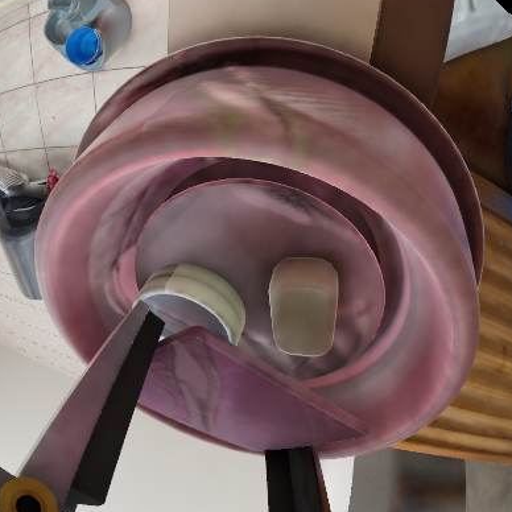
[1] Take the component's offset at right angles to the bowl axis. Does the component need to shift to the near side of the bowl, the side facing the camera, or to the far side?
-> near
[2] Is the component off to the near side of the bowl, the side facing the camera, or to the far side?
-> far
